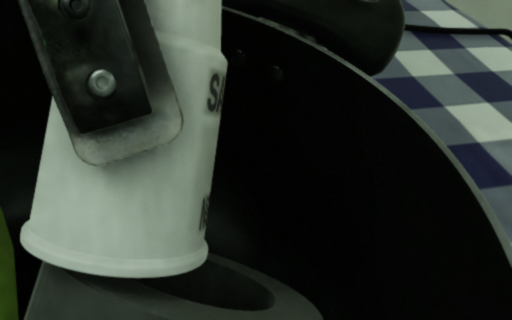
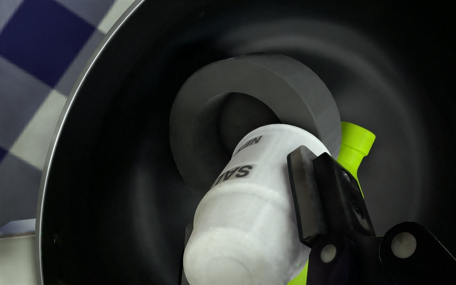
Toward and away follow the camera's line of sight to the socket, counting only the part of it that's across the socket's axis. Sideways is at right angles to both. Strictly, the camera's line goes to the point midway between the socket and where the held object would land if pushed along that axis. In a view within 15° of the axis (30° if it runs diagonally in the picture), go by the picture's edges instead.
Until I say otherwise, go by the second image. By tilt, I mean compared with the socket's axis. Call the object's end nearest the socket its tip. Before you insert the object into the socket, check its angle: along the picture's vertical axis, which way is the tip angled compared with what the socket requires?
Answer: Up

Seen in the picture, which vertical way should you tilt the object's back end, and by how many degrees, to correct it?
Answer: Up, 8°

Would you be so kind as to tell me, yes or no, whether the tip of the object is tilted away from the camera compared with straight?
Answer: Yes

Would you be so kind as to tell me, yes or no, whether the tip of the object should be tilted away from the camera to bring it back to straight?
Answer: No

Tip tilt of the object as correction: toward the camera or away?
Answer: As correction, the tip should be tilted 6° toward the camera.

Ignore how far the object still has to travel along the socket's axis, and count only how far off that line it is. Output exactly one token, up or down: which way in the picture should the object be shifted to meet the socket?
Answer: up

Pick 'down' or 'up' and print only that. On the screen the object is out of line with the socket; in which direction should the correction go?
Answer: up

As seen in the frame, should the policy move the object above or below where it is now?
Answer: Above

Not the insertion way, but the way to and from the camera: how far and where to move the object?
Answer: 13 mm farther from the camera
